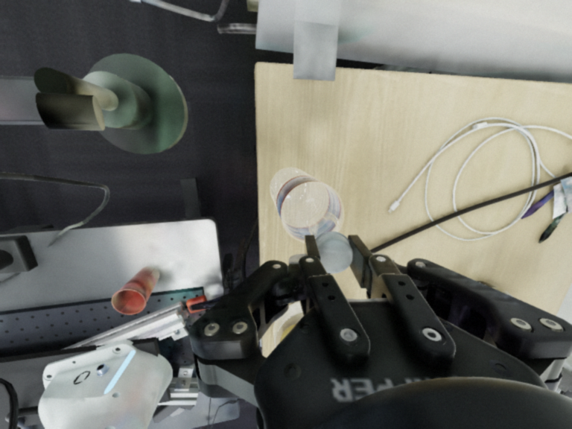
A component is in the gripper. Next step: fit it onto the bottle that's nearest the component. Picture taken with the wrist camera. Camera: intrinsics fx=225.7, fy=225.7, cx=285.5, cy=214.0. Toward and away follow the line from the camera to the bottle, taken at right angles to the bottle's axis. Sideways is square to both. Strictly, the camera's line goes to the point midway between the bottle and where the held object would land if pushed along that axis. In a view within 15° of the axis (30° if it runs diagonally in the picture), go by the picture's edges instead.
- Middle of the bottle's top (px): [328, 231]
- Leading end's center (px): [331, 249]
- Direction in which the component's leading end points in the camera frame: [0.02, -0.30, 0.95]
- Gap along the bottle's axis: 17.3 mm
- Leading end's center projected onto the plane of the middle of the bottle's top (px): [323, 239]
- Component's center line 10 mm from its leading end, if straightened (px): [335, 255]
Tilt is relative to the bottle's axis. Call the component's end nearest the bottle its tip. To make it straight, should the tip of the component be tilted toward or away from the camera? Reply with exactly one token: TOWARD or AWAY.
TOWARD
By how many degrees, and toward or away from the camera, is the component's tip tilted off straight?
7 degrees, away from the camera.
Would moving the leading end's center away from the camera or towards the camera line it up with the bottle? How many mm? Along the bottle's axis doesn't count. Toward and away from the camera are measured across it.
Towards, 3.5 mm
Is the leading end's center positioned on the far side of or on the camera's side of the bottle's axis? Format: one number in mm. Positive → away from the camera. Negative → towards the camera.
3.5
